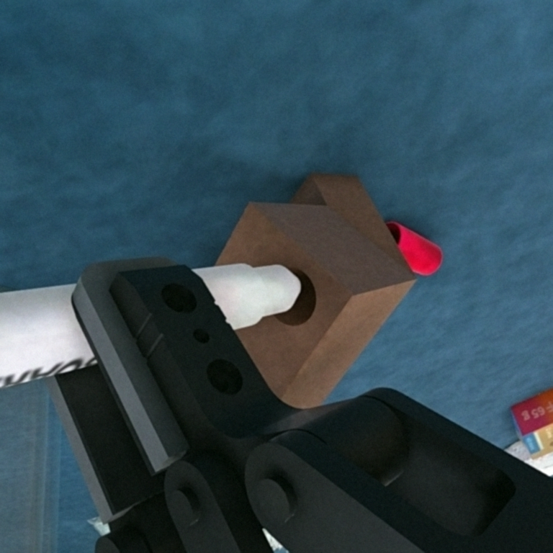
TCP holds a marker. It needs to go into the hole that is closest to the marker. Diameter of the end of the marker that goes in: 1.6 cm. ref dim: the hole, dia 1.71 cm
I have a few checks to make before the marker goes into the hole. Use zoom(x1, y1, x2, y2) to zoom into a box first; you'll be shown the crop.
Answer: zoom(170, 200, 350, 380)
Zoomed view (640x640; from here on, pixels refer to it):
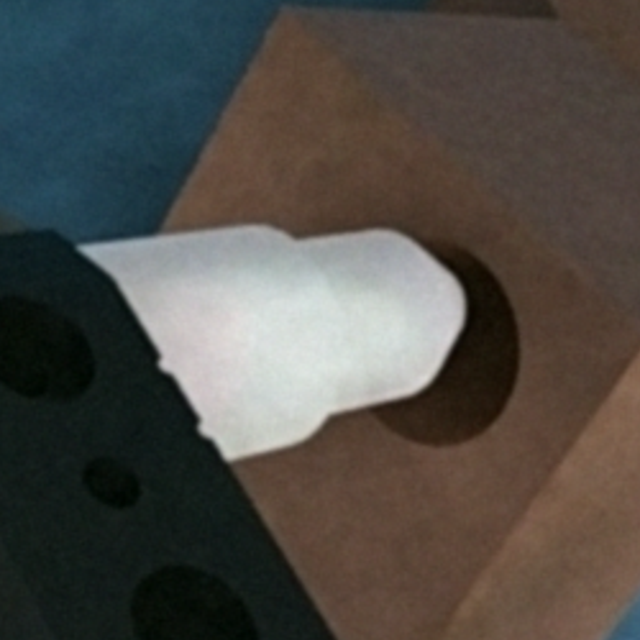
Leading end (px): (435, 304)
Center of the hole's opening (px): (429, 342)
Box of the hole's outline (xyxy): [345, 237, 519, 447]
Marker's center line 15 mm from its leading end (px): (303, 329)
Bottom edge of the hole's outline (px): (450, 446)
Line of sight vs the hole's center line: 34 degrees
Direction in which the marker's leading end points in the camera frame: [0.67, -0.11, 0.73]
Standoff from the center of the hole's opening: 2.1 mm
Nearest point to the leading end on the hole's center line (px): (415, 345)
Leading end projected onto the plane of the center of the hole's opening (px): (450, 301)
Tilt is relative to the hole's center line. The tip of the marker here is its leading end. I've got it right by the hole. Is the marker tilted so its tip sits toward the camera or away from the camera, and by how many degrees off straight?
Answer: Tip toward the camera, 8°
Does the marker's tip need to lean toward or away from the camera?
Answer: It needs to lean away from the camera.
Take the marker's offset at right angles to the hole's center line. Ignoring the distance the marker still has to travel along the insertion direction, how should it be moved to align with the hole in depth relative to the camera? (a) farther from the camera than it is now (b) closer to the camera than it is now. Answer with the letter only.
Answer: a
